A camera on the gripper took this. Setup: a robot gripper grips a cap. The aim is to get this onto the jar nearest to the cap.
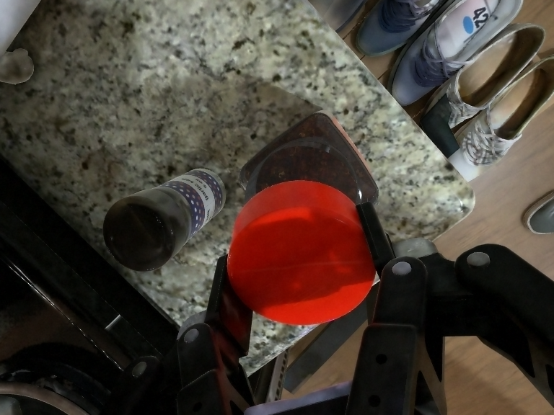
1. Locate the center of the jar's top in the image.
x=300, y=205
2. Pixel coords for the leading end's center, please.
x=299, y=239
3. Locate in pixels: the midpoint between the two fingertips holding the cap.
x=300, y=241
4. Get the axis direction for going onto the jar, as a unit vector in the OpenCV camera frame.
[0.16, -0.27, 0.95]
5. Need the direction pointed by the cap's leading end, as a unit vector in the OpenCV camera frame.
[0.03, -0.49, 0.87]
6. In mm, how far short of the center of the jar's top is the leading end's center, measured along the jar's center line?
8 mm
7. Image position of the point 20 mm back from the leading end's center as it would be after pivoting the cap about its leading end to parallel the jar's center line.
x=293, y=258
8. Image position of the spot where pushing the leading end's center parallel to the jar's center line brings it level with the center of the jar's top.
x=301, y=232
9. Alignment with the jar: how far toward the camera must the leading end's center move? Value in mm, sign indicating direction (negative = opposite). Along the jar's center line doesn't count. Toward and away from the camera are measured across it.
12
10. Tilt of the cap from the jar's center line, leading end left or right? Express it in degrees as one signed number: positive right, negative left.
-10
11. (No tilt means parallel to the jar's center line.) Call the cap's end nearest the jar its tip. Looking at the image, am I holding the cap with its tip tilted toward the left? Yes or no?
Yes
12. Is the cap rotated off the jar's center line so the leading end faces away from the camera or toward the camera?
toward
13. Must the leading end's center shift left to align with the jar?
yes
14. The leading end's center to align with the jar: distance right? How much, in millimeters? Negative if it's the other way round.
-4
